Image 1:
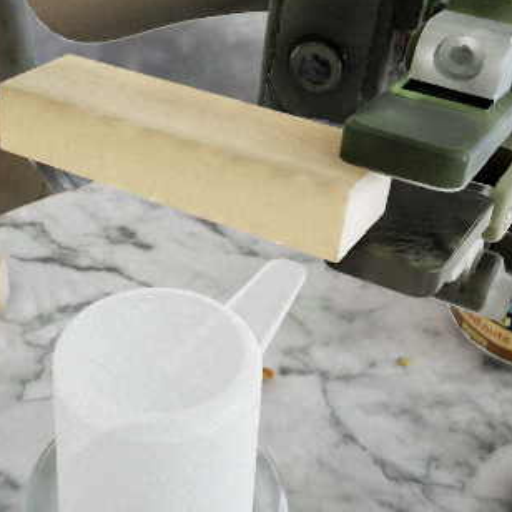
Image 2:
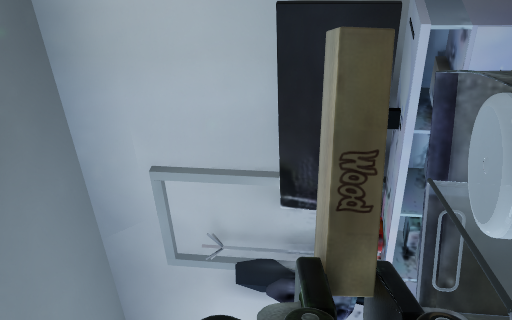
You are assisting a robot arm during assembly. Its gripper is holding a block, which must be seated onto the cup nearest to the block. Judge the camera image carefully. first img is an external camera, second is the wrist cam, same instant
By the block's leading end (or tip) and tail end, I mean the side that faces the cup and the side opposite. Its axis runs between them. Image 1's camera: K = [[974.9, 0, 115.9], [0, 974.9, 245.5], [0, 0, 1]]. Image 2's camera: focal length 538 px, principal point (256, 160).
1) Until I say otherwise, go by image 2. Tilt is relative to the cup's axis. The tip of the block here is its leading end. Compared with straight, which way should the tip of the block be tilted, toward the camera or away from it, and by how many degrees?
Toward the camera, 9°
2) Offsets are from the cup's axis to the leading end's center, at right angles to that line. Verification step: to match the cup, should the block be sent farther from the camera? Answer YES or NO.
YES
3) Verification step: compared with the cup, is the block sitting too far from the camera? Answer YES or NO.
NO
